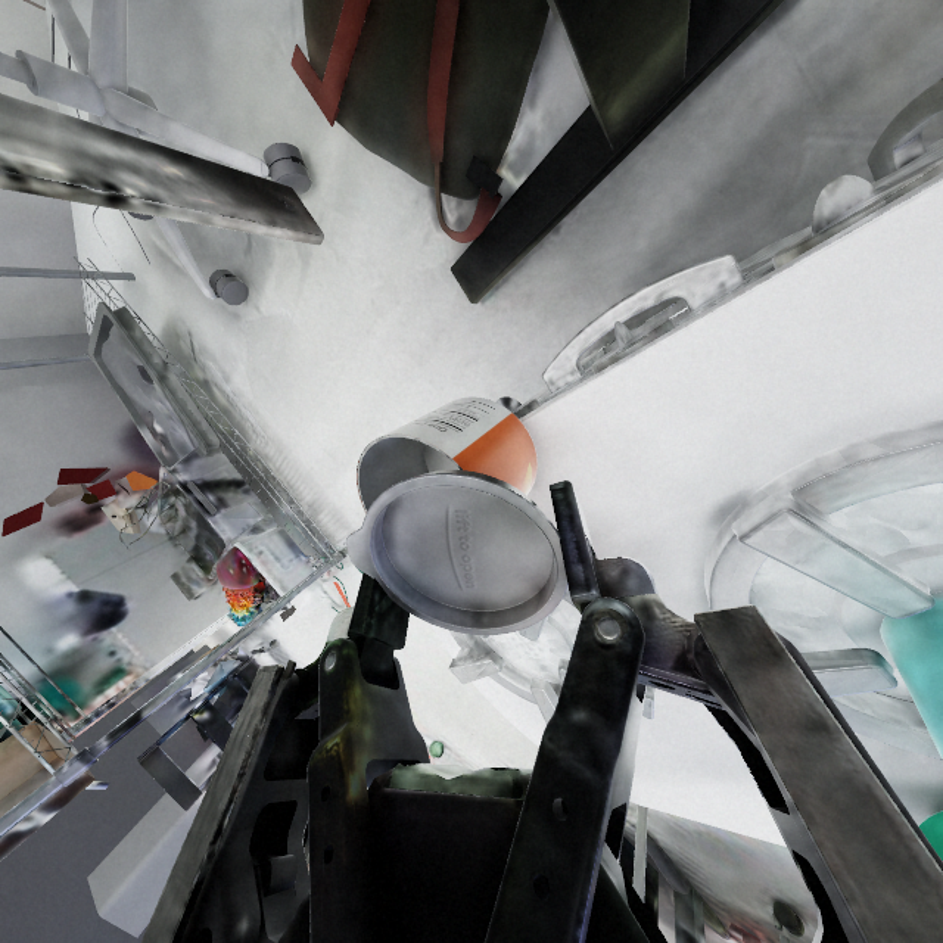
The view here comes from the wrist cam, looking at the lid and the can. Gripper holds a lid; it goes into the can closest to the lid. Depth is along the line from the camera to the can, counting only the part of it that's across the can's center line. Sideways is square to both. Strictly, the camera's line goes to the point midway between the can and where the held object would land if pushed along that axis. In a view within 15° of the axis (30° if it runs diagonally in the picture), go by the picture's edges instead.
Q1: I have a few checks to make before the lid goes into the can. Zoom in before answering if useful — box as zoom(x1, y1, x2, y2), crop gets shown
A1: zoom(280, 300, 780, 800)
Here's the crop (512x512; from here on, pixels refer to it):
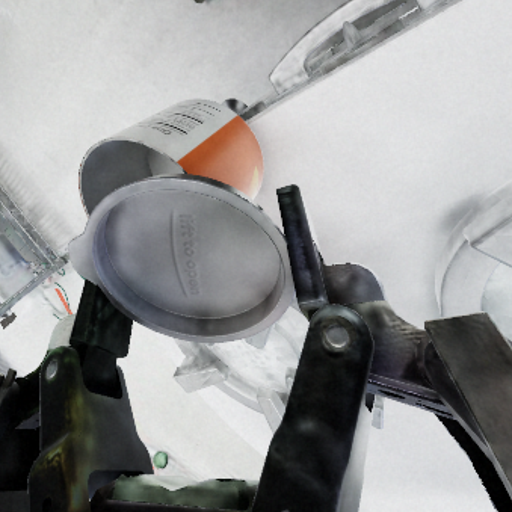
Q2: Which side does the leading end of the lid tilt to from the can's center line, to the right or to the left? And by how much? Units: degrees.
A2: 13° left
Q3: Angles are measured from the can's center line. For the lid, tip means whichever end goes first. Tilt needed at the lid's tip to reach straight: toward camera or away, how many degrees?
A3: Toward, 10°
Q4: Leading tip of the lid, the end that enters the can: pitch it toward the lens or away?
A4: Toward the lens
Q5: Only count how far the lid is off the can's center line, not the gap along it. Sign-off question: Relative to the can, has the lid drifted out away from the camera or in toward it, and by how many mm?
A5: In toward the camera, 17 mm
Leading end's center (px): (189, 254)
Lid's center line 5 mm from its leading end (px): (186, 265)
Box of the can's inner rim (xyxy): [81, 139, 212, 276]
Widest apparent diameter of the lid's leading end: 187 px
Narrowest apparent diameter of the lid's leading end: 139 px
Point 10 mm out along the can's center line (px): (125, 229)
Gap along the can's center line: 12 mm
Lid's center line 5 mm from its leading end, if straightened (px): (181, 264)
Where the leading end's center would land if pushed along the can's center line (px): (205, 234)
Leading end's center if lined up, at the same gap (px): (122, 231)
